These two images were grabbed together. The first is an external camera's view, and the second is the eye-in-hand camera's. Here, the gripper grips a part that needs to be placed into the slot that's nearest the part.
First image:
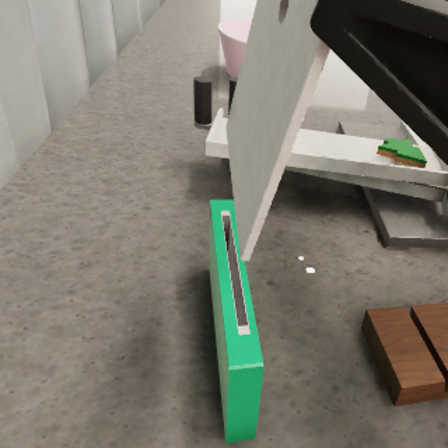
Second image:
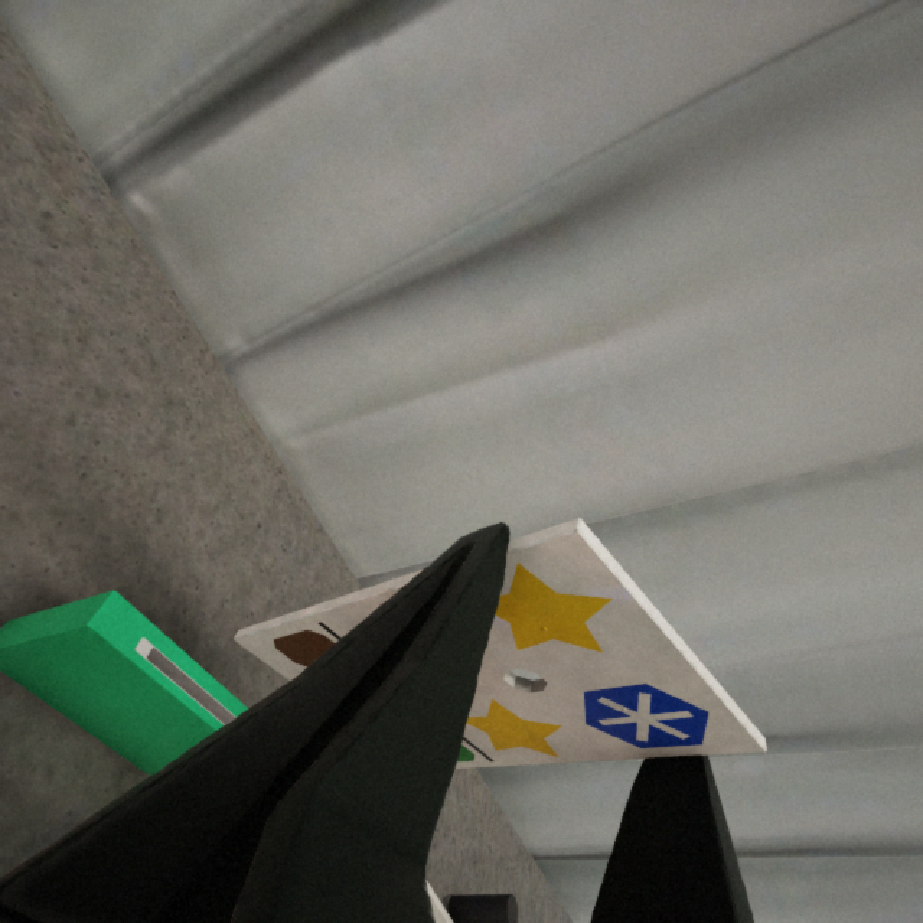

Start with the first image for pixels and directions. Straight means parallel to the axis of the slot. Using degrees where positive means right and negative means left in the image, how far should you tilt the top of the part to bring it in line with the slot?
-10°
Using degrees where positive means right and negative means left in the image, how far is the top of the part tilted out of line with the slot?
10°
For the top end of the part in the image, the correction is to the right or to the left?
left
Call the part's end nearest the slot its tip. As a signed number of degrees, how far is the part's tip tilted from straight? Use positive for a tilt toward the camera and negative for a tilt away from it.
-12°
